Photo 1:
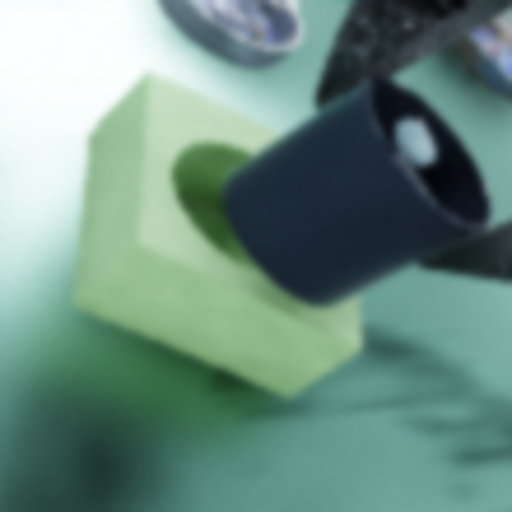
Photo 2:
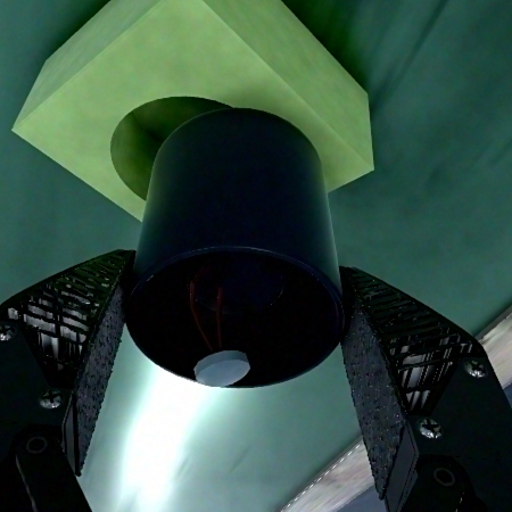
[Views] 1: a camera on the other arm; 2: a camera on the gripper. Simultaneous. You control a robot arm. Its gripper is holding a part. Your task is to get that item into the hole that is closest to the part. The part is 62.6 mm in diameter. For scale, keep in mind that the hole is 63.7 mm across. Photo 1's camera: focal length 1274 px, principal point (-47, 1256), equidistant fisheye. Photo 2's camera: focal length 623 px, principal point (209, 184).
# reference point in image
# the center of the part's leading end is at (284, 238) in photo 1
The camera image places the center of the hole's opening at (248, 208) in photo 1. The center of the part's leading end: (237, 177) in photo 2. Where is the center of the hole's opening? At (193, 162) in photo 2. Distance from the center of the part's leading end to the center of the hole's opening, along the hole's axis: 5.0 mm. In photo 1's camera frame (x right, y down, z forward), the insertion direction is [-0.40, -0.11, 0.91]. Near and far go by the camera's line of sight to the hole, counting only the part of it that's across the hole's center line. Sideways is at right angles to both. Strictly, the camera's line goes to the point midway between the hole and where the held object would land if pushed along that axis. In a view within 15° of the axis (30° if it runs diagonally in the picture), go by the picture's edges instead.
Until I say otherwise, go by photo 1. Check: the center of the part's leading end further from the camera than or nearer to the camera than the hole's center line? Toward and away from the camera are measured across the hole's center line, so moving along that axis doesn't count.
nearer
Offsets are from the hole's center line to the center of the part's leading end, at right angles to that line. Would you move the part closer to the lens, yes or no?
No
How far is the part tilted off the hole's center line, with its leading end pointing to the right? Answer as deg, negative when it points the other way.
-6
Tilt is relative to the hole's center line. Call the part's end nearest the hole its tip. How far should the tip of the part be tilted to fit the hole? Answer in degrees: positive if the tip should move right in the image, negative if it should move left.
+6°
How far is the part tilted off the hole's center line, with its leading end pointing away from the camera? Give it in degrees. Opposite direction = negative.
-7
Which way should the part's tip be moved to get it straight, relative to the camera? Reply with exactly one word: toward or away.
away
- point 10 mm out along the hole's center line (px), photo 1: (265, 194)
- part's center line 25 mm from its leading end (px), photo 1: (335, 207)
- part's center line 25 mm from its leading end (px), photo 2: (236, 222)
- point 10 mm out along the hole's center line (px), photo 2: (189, 181)
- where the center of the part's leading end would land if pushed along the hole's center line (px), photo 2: (238, 167)
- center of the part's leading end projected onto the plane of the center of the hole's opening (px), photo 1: (276, 244)
